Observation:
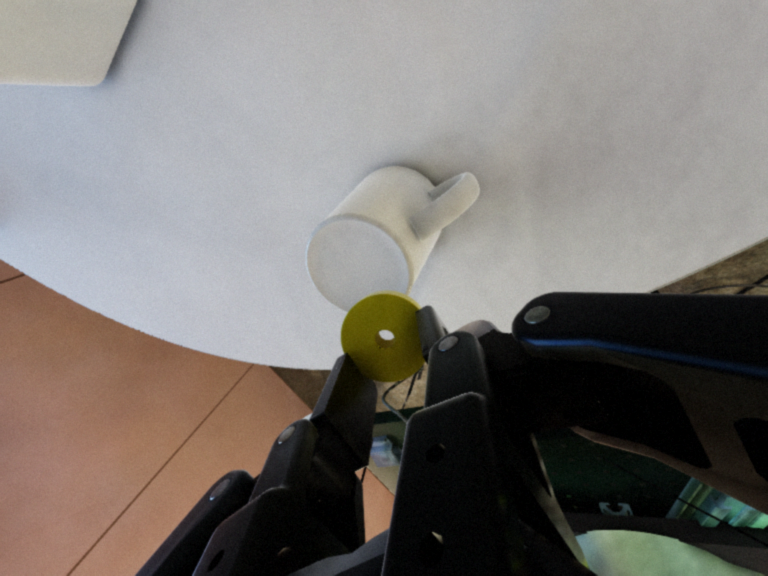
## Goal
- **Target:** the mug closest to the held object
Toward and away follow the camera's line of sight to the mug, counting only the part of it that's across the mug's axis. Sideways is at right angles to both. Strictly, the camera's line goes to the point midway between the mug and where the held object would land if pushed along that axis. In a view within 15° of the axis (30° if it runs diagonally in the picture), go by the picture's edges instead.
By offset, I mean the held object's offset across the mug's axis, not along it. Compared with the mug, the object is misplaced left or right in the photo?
Right
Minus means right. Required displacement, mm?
27.2 mm
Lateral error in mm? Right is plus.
27.2 mm
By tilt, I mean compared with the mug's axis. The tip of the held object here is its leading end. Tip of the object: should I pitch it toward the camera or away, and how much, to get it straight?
Toward, 25°
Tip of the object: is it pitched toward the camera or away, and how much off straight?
Away, 25°
